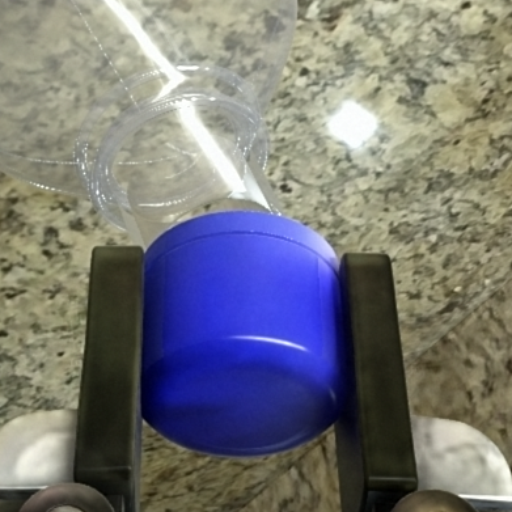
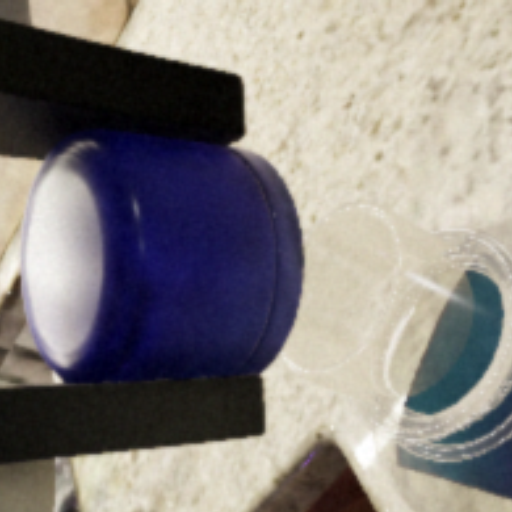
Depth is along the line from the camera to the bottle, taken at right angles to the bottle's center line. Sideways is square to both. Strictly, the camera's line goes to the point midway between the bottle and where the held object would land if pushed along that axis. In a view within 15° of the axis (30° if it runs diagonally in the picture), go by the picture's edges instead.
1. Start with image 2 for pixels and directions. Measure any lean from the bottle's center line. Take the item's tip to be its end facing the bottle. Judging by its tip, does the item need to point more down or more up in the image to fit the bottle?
down
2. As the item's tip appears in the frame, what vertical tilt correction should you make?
Tip tilted down
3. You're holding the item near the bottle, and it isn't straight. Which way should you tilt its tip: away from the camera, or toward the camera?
toward
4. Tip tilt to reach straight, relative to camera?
8° toward the camera.
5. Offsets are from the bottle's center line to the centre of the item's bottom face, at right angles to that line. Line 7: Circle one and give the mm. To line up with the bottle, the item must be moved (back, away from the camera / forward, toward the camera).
Forward, toward the camera, 6 mm
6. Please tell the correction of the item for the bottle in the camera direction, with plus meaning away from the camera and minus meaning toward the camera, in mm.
-6 mm
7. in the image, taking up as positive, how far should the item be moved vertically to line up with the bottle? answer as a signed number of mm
+3 mm
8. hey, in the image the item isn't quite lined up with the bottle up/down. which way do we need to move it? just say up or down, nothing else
up
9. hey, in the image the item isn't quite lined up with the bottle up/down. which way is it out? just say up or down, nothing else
down
